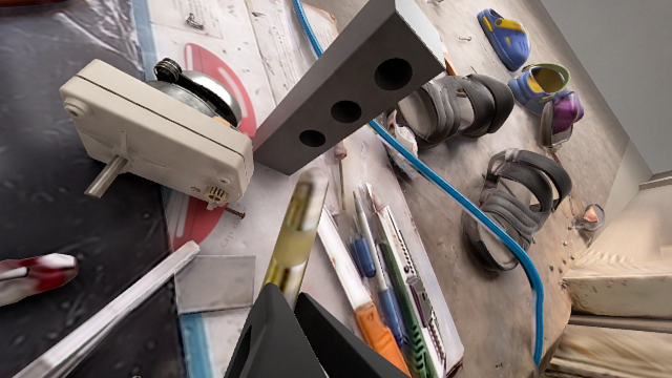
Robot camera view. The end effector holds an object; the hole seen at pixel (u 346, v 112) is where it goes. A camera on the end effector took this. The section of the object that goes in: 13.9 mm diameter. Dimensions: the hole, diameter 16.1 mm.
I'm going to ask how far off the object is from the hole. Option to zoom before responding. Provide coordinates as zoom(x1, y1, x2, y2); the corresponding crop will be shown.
zoom(210, 70, 430, 290)
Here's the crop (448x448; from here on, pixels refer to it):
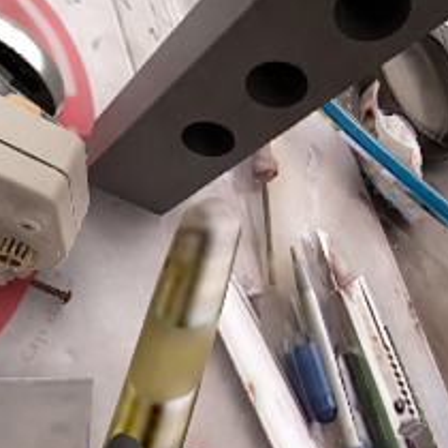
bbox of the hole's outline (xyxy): [245, 61, 308, 108]
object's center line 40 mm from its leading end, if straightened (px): [196, 383]
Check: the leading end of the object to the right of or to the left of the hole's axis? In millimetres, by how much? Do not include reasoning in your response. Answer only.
left, 11.4 mm
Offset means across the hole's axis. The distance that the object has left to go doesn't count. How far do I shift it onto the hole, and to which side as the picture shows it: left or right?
11.4 mm to the right
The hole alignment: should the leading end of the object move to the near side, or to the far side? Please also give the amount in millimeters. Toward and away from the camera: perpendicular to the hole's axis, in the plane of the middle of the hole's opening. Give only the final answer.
near side, 2.8 mm
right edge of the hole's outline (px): [308, 89]
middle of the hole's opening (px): [276, 86]
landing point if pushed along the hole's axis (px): [231, 89]
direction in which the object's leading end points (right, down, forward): [0.22, -0.87, 0.44]
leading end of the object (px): [217, 203]
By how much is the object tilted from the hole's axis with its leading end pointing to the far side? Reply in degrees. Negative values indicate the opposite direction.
-1
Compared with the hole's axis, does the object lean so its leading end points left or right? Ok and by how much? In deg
right, 9°
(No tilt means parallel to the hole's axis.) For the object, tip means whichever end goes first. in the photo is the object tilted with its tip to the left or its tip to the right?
right
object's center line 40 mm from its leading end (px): [164, 379]
